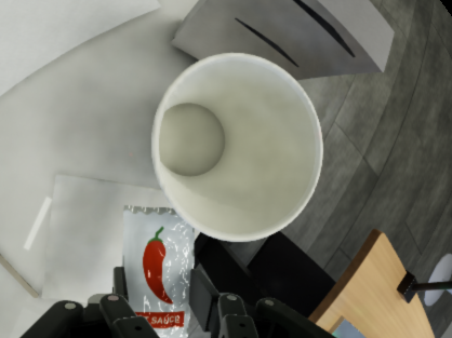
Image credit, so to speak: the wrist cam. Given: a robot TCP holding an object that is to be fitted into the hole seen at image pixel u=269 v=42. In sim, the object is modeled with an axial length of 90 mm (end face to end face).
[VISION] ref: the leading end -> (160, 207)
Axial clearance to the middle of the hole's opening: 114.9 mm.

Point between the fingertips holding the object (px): (156, 282)
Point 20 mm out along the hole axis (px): (256, 69)
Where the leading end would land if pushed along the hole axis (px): (246, 45)
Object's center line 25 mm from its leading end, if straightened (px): (140, 242)

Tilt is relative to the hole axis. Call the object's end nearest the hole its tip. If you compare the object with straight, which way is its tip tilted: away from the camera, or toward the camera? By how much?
Away from the camera, 14 degrees

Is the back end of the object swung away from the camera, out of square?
No

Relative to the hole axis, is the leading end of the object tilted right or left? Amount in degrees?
28° left

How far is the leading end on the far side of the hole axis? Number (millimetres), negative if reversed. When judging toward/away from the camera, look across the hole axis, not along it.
18

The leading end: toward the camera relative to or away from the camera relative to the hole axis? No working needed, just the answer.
Away

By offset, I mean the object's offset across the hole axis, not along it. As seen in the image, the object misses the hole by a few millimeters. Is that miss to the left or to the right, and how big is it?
To the left, 11 mm

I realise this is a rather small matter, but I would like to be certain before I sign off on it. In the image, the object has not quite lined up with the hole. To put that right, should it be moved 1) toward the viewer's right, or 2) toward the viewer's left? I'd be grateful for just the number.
1
